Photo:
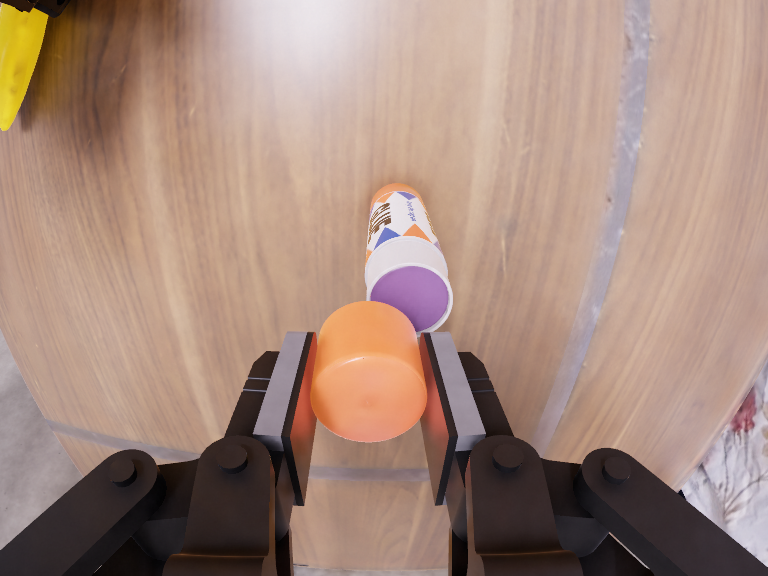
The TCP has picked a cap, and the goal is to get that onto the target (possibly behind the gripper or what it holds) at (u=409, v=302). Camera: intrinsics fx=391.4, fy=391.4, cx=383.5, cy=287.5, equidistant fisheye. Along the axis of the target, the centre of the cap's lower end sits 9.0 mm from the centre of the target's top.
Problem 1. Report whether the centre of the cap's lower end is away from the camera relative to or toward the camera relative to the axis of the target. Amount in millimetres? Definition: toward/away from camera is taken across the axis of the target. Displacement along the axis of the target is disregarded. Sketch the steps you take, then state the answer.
Leading end at x=367, y=345, target at x=409, y=302
Gap along the axis ≈ 9.0 mm
Pushed straight on, it lands at x=368, y=327
Its miss has a component of 22.8 px away from the camera
Scale that way ≈ 2.95 px/mm
Offset = 22.8 / 2.95 = 7.7 mm
Answer: Away, 7.7 mm
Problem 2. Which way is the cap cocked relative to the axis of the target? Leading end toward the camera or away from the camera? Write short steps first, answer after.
If it were straight, the cap would be seen about 36° from end-on
It's seen about 32° from end-on
Its tail end leans 36 - 32 = 4° toward the camera, so its leading end points away from the camera
Answer: Away
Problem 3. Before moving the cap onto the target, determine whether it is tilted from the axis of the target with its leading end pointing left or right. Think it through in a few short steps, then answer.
Leading end at x=367, y=345
20 mm back along its center line: x=368, y=390
If it were straight, that would be at x=365, y=395
The difference has a component of 3.4 px right
At about 4.31 px/mm, that's 3.4 / 4.31 = 0.8 mm
Its tail end leans asin(0.8 / 20) = 2° that way, so its leading end points left
Answer: Left
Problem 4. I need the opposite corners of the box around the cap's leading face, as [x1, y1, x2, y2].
[318, 300, 416, 384]
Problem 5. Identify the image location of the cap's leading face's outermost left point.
x=318, y=347
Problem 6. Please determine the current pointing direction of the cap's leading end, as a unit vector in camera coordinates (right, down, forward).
[-0.05, -0.40, 0.91]
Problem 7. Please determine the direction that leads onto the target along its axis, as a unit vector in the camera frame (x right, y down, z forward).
[-0.01, -0.47, 0.88]
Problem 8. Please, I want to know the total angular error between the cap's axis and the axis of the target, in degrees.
5 degrees
